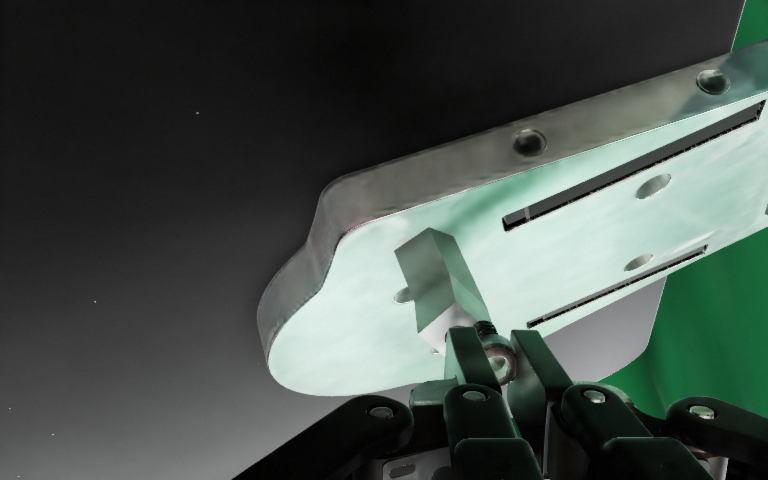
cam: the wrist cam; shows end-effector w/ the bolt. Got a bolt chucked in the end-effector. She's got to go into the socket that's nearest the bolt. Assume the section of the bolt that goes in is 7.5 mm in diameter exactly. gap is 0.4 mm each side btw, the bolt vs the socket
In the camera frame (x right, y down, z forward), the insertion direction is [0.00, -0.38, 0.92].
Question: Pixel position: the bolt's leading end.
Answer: (483, 332)
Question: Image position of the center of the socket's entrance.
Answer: (458, 337)
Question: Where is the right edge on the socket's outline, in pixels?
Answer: (472, 334)
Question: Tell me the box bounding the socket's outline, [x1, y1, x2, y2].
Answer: [444, 325, 472, 349]
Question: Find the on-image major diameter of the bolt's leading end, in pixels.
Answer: 26 px
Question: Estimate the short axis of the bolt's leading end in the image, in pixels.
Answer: 24 px
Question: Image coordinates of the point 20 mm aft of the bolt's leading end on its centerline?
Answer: (494, 360)
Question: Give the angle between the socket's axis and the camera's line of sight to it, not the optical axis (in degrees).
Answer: 32.1 degrees
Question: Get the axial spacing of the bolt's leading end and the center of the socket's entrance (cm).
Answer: 0.08 cm
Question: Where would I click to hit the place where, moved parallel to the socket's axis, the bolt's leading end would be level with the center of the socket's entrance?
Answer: (483, 331)
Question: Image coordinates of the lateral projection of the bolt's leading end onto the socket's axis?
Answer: (459, 339)
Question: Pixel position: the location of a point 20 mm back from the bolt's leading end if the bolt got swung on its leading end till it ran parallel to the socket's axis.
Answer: (495, 372)
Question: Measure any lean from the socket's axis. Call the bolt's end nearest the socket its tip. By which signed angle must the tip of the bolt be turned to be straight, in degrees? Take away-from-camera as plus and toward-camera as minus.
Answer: -9.7°
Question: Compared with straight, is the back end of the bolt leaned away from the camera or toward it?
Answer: Toward the camera
